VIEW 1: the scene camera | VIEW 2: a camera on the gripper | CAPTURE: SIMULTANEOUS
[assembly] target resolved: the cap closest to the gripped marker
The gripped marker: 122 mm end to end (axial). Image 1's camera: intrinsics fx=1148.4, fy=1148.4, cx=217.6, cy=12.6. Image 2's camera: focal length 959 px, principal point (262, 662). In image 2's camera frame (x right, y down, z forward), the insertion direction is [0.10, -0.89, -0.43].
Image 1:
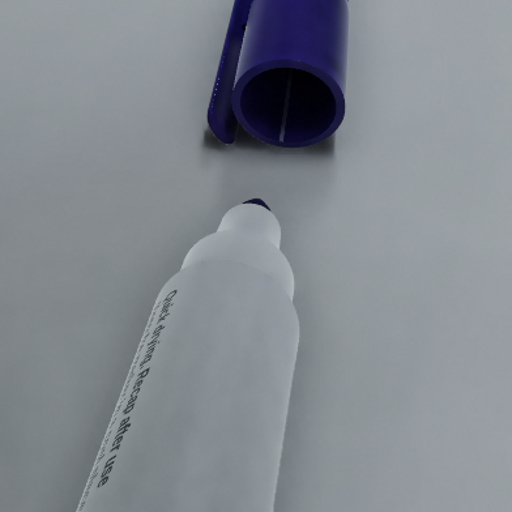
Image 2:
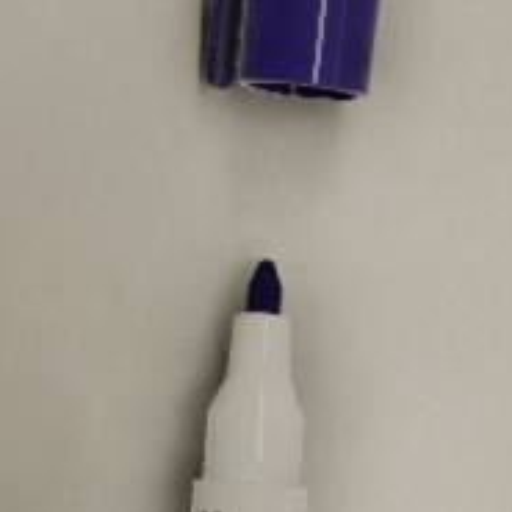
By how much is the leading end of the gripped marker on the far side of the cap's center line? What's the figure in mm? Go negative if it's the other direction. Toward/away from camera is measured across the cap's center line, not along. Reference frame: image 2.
+0.3
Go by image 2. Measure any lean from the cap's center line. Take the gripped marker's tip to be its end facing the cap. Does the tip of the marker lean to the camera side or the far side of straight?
It leans to the far side, by 18°.
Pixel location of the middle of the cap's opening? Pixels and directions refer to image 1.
(288, 105)
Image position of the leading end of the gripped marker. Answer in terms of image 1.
(257, 203)
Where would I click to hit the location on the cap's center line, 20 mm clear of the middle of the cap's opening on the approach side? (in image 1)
(274, 208)
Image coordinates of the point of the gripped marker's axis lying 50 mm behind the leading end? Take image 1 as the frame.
(189, 465)
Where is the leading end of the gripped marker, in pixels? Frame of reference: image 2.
(267, 258)
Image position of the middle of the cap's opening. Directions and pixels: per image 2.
(303, 90)
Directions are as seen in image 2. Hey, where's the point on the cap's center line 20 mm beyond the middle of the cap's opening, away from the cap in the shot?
(284, 271)
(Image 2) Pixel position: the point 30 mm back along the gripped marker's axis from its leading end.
(250, 496)
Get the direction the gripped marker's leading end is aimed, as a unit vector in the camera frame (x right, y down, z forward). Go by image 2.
[0.07, -0.99, -0.13]
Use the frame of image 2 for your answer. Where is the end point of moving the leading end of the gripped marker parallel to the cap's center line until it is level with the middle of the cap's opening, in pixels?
(283, 88)
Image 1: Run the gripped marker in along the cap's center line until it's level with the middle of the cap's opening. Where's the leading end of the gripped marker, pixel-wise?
(271, 108)
